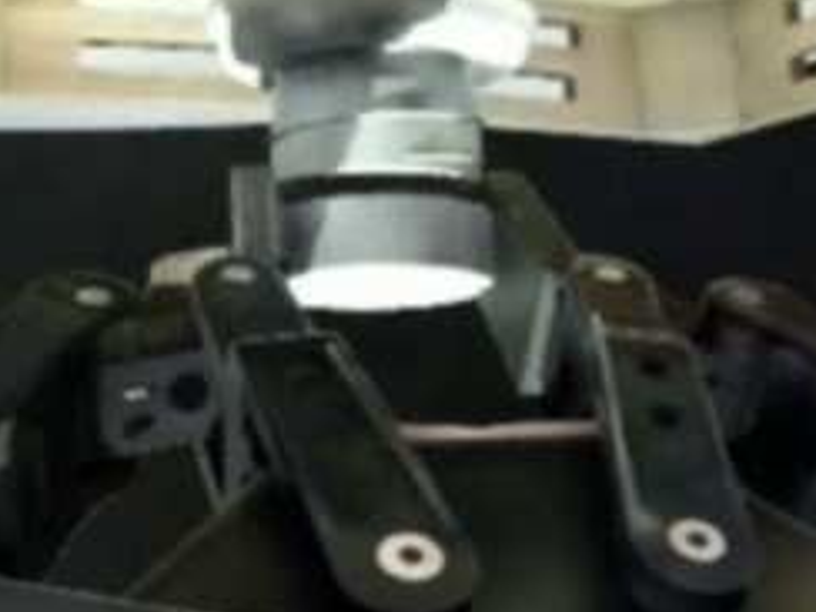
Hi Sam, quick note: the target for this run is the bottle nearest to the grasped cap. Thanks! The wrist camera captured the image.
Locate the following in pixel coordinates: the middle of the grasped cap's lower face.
(377, 224)

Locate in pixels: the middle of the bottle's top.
(376, 186)

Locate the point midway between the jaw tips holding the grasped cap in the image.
(373, 220)

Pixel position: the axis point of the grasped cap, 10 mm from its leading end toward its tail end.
(378, 282)

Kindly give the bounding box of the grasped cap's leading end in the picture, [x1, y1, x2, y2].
[259, 192, 494, 250]

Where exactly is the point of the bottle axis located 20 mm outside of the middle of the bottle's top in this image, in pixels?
(378, 307)

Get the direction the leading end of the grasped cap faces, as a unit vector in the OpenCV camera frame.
[0.01, -0.98, 0.22]

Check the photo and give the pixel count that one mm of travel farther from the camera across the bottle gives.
0.8

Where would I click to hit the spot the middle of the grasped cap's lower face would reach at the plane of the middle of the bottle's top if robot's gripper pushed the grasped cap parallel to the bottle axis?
(376, 190)

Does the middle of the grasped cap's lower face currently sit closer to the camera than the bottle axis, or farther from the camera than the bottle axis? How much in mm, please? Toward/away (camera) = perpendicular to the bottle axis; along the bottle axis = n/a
Unclear from this view: somewhere between 6.0 mm closer and 11.0 mm farther. I'd look again from closer, or from another side.

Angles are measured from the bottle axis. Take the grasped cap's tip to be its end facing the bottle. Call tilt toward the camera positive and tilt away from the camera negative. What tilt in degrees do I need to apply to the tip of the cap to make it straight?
+8°

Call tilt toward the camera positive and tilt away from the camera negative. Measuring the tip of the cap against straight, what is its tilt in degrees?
-8°
